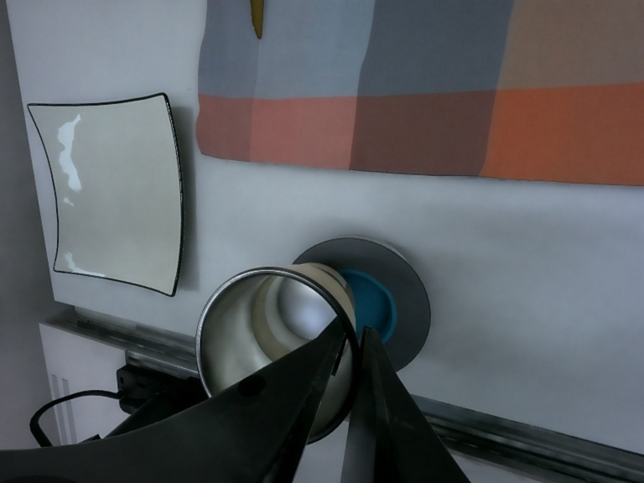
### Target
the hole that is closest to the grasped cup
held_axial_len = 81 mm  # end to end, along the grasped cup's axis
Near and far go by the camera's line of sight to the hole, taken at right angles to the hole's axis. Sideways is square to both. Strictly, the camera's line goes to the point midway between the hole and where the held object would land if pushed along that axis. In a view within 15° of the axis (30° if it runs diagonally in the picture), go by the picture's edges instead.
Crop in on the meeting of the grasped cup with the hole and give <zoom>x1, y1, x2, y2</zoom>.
<zoom>180, 220, 410, 450</zoom>
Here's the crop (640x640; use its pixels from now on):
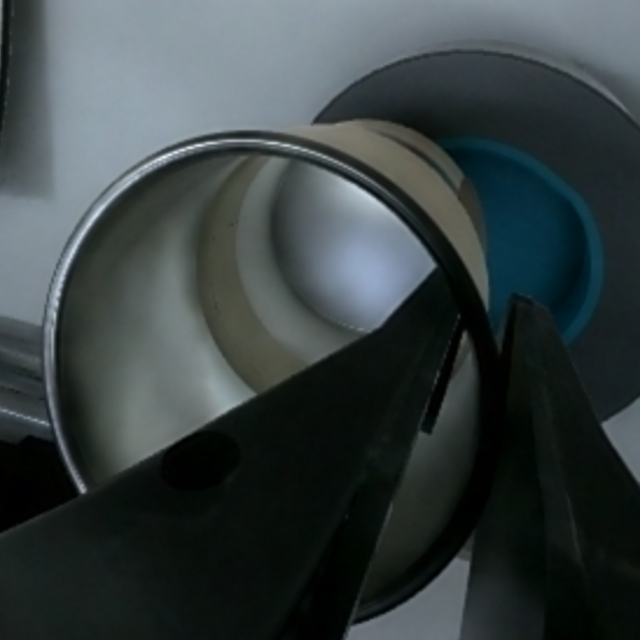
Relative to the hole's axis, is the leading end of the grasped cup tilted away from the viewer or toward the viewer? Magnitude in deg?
8° away
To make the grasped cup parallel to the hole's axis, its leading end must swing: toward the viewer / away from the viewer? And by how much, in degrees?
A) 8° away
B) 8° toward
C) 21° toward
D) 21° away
B
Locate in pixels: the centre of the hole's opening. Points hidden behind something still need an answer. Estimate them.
(467, 256)
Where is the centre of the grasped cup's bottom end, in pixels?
(371, 227)
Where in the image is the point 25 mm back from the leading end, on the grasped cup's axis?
(348, 256)
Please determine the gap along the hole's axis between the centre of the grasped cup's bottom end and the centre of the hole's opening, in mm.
5.3
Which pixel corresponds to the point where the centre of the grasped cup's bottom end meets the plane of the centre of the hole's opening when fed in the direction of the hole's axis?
(376, 220)
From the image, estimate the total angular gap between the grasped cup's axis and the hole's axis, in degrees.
8
